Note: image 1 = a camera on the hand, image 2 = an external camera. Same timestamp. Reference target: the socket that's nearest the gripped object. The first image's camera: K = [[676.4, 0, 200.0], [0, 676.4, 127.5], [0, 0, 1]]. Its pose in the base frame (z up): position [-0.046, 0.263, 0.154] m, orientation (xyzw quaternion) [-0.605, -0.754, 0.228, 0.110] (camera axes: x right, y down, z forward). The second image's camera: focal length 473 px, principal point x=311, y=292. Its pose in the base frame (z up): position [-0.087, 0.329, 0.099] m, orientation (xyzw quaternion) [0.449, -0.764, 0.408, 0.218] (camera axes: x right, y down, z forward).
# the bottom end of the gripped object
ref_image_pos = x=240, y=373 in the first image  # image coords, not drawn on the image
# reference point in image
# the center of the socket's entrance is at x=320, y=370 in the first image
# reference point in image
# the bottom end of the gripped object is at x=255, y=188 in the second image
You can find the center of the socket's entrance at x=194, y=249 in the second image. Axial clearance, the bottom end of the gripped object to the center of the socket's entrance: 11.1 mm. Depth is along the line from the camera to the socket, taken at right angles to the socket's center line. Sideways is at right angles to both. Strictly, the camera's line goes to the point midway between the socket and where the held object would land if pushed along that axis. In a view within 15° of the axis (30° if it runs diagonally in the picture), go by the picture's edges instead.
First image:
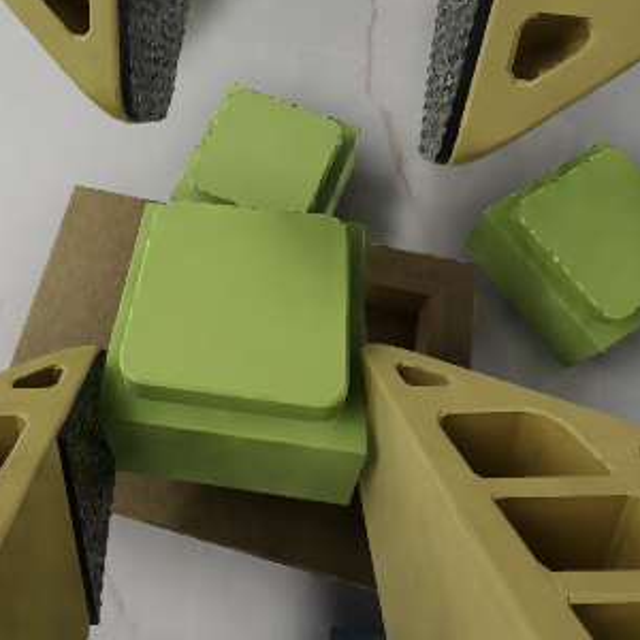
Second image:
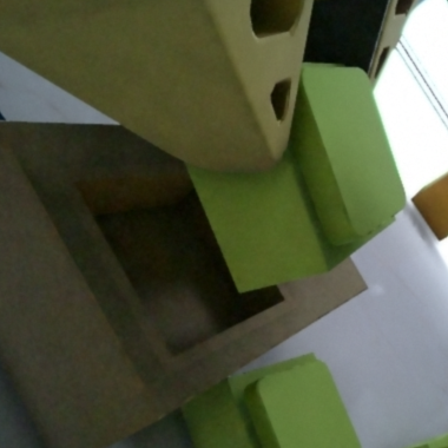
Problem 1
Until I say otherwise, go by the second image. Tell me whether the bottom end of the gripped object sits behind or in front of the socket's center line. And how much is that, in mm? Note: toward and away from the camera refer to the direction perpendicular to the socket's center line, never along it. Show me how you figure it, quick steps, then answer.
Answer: Leading end at x=255, y=188, socket at x=194, y=249
Gap along the axis ≈ 11.1 mm
Pushed straight in, it lands at x=222, y=218
Its miss has a component of 41.2 px away from the viewer
Scale that way ≈ 3.29 px/mm
Offset = 41.2 / 3.29 = 12.5 mm
Answer: behind, 12.5 mm

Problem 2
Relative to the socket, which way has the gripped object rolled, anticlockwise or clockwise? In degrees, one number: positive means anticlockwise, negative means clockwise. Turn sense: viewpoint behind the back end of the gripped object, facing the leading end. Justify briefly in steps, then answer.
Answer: Across its leading end, its midline runs from x=224, y=107 to x=285, y=264
Matched to the socket, that would run from x=230, y=107 to x=280, y=266
So it's rolled about 7° anticlockwise
Answer: 7

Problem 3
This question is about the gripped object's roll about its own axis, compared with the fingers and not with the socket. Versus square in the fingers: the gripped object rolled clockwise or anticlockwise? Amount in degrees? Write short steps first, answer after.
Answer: Across its leading end, its midline runs from x=224, y=107 to x=285, y=264
Square in the fingers, that would run from x=216, y=109 to x=290, y=260
So it's rolled about 8° clockwise
Answer: clockwise, 8 degrees

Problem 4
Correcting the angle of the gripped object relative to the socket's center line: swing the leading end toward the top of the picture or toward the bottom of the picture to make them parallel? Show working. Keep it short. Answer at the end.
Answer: Leading end at x=255, y=188
20 mm back along its center line: x=343, y=154
If it were straight, that would be at x=329, y=124
The difference has a component of 31.4 px toward the bottom of the picture
At about 5.98 px/mm, that's 31.4 / 5.98 = 5.3 mm
Its back end leans asin(5.3 / 20) = 15° that way, so its leading end points toward the top of the picture
Answer: down
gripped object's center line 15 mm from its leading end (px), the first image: x=240, y=324
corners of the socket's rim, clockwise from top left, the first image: x=244, y=256, x=431, y=295, x=411, y=508, x=200, y=450
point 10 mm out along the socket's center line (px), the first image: x=323, y=359
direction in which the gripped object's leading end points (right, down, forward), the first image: [0.04, 0.70, 0.72]
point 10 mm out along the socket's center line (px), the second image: x=226, y=222
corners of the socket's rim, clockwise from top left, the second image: x=73, y=181, x=210, y=170, x=285, y=300, x=172, y=356
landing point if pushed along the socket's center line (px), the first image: x=244, y=384

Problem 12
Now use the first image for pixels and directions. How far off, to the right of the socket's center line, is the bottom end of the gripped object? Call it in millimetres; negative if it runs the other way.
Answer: -12.4

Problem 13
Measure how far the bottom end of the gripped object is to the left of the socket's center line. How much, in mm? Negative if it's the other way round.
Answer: 12.4
